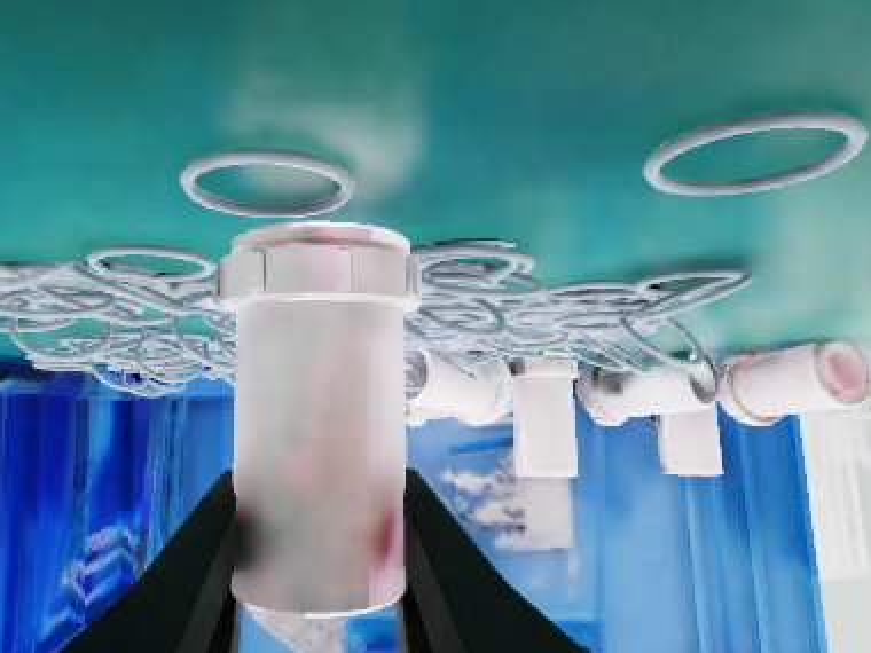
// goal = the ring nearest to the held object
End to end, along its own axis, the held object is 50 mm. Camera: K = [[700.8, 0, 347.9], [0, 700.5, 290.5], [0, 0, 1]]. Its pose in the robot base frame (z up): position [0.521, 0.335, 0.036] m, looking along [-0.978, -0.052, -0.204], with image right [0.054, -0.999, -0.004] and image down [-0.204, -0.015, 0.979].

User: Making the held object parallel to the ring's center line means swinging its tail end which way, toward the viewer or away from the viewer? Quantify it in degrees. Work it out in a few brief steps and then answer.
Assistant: If it were straight, the held object would be seen about 74° from end-on
It's seen about 78° from end-on
Its tail end leans 78 - 74 = 4° away from the viewer, so its leading end points toward the viewer
Final answer: Toward, 4 deg

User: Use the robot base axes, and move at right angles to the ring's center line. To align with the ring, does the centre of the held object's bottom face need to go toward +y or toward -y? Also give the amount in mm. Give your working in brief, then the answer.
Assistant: Move to the right ≈ -7.9 mm, along [-0.03, -1.00, 0.00]
Move away from the viewer ≈ -8.0 mm, along [-1.00, 0.03, 0.00]
y: -7.9 × -1.0 + -8.0 × 0.03 = 7.7 mm
Final answer: +y, 7.7 mm

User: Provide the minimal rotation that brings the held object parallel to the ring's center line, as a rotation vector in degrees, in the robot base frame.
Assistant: [0, 4, 0]

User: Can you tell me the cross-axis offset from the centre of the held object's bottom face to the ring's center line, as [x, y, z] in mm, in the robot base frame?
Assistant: [8.2, 7.7, 0.0]

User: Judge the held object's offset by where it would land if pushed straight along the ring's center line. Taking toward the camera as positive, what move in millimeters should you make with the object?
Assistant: 8.0 mm

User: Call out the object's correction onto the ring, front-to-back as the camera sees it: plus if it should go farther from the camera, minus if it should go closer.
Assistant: -8.0 mm

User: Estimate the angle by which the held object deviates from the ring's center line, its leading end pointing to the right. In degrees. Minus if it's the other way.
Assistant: 0

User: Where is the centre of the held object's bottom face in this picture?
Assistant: [321, 240]

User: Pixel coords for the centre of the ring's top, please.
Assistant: [268, 192]

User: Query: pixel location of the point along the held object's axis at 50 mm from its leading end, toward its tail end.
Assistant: [318, 587]

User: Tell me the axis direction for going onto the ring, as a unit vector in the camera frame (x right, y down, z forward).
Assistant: [0.00, -0.98, 0.20]

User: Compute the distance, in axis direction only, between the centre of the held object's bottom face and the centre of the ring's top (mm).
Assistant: 4.6 mm

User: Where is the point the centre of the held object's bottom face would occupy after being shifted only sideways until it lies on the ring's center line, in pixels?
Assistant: [267, 223]

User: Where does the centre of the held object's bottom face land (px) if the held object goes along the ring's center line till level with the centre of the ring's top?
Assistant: [321, 211]

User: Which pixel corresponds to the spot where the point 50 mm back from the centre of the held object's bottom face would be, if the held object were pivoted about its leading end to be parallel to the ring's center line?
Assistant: [316, 594]
